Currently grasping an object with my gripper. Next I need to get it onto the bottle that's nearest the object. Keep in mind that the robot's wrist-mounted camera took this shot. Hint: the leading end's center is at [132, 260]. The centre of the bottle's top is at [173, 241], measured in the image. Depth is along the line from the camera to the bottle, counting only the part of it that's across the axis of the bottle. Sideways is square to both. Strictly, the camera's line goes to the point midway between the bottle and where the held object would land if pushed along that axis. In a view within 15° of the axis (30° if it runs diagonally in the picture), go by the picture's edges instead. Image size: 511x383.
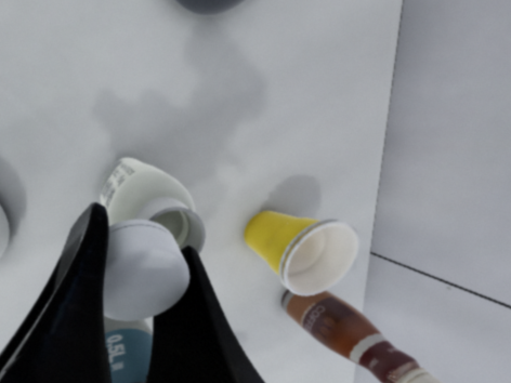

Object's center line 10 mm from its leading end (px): [137, 276]
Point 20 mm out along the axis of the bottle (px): [188, 258]
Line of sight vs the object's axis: 42°
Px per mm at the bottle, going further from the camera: 1.8
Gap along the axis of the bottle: 15 mm
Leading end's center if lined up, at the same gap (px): [183, 253]
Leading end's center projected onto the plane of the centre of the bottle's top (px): [127, 246]
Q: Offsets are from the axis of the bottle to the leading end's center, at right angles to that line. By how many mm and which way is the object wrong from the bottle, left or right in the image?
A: 20 mm left
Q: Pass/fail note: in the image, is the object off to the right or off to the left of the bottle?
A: Off to the left
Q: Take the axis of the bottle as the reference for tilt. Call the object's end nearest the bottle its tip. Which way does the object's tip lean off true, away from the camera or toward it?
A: Toward
